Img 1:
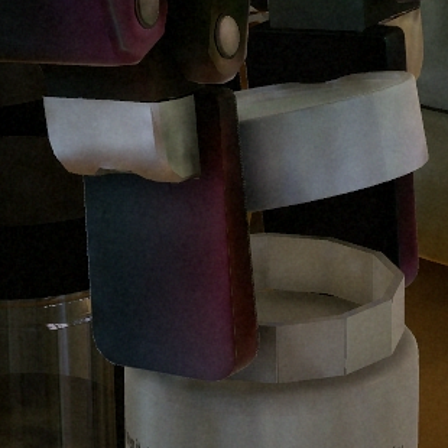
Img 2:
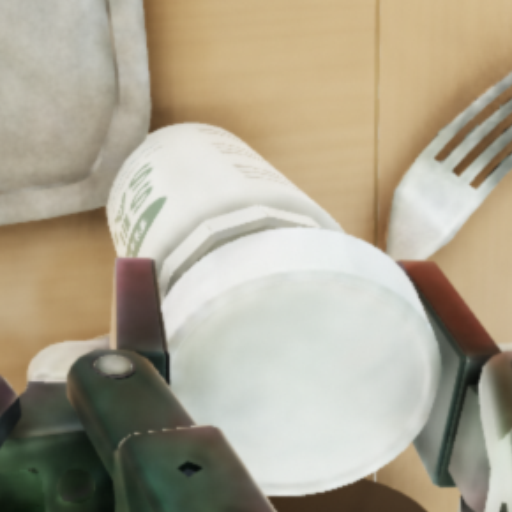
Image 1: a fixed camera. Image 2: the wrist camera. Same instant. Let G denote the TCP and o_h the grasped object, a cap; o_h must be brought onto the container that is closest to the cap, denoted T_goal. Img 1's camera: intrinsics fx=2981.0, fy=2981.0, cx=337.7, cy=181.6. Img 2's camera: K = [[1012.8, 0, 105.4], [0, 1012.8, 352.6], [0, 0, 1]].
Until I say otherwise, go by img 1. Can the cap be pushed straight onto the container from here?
No. Tilt the cap's rear end 10.2° right and 11.4° to the near side, pivoting on its leading end. Then slide it straight on.
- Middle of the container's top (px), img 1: [271, 277]
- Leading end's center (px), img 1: [276, 187]
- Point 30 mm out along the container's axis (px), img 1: [270, 65]
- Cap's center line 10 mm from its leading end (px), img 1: [262, 114]
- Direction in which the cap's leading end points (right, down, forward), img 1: [0.18, 0.98, 0.13]
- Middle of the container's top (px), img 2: [264, 322]
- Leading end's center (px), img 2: [285, 345]
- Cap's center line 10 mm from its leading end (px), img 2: [295, 384]
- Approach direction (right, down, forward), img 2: [-0.08, -0.36, 0.93]
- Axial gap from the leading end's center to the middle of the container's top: 13.1 mm
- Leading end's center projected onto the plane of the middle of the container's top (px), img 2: [266, 317]
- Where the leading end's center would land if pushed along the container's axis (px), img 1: [276, 279]
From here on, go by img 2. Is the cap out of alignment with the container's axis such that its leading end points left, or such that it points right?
Right
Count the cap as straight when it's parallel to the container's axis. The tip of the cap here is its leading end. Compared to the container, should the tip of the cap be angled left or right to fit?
Left.
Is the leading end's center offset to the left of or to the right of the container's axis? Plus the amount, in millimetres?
Right, 0.2 mm
